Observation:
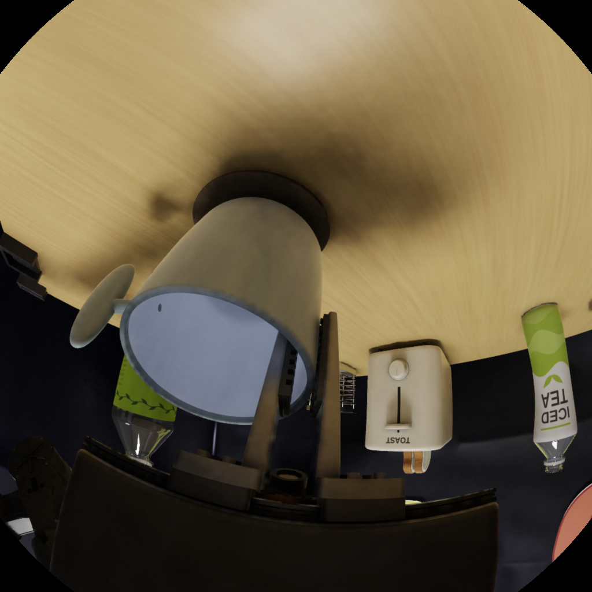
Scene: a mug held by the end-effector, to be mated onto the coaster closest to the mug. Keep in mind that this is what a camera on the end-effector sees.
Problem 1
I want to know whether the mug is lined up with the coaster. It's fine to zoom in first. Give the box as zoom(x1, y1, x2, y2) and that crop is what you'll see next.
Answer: zoom(80, 70, 410, 400)
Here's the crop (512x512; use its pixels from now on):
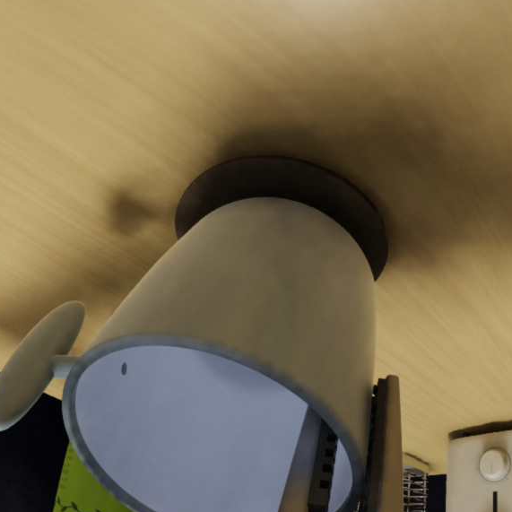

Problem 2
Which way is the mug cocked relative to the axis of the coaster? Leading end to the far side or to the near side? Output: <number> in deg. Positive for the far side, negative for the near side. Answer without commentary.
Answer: 28

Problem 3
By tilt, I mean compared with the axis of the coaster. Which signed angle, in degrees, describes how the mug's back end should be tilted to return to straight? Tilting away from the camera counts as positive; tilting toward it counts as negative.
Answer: +28°

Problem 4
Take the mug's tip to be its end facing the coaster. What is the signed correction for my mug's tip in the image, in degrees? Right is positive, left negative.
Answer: -5°

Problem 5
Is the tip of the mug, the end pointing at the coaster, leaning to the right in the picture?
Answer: Yes

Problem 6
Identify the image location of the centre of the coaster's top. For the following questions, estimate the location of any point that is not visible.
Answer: (277, 248)

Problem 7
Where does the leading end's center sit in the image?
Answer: (270, 300)

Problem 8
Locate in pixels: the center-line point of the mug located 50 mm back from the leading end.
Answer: (240, 369)

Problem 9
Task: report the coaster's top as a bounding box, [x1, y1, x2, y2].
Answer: [174, 160, 387, 309]

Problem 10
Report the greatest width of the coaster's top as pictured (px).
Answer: 216 px

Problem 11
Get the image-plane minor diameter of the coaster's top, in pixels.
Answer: 145 px

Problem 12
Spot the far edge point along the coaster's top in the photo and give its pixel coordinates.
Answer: (264, 305)

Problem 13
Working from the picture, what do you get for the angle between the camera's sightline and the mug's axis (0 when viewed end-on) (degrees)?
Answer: 29°

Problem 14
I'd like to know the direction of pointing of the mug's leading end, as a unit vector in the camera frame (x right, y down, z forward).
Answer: [0.05, -0.55, 0.83]

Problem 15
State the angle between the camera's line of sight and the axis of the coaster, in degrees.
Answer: 49°

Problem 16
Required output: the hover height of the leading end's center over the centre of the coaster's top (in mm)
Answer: 29 mm

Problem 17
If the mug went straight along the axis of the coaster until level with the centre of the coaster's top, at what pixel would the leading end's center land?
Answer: (281, 250)

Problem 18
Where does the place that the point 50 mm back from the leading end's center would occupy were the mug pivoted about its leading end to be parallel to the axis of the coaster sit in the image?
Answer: (246, 411)

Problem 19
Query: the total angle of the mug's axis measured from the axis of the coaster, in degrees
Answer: 29°
